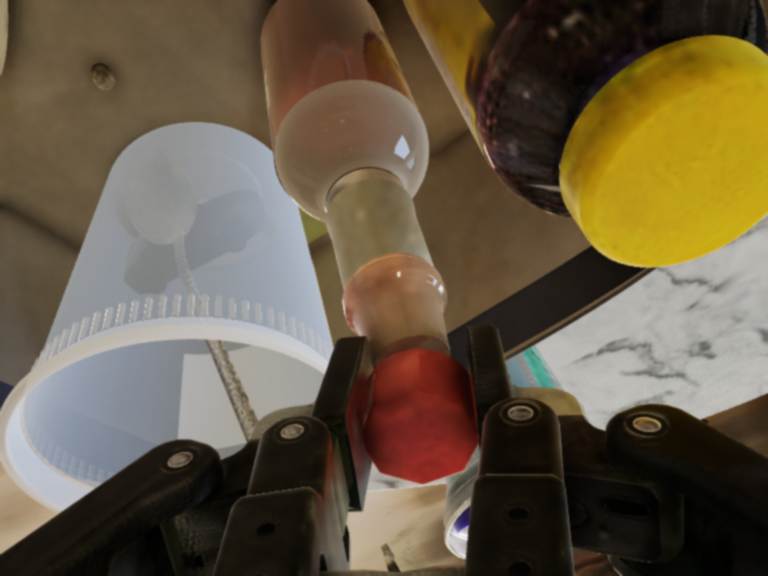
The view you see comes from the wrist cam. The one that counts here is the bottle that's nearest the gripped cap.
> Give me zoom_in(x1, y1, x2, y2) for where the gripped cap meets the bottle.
zoom_in(300, 260, 520, 480)
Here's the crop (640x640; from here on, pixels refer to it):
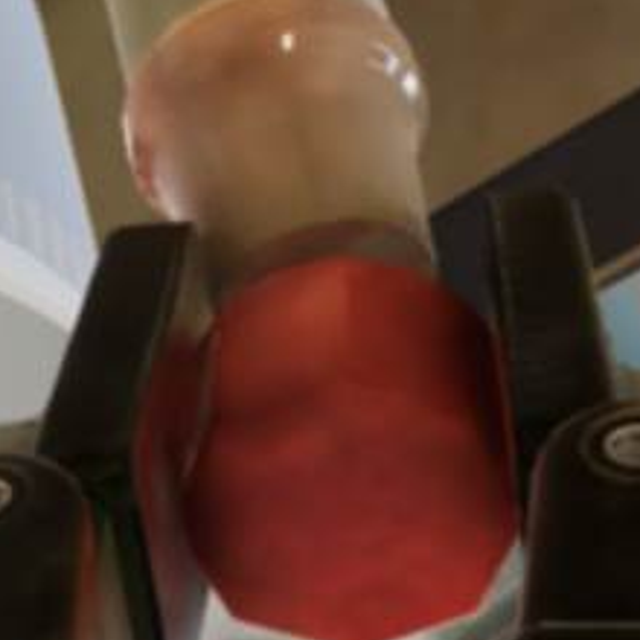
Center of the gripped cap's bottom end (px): (348, 391)
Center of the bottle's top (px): (327, 297)
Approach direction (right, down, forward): [-0.18, -0.68, 0.71]
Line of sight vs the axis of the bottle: 51.6°
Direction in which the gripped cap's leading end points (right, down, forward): [0.04, -0.50, 0.86]
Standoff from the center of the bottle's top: 9.6 mm
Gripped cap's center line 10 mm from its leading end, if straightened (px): (378, 501)
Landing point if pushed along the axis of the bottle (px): (321, 295)
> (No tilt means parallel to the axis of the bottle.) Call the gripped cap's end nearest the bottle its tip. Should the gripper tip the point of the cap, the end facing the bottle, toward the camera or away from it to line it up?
Toward the camera
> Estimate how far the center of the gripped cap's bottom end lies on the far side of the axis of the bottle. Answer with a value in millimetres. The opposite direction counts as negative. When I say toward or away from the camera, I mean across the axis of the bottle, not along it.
-0.4
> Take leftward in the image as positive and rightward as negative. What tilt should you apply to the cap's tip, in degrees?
9.8°
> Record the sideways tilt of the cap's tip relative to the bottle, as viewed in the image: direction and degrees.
Right, 9.8°
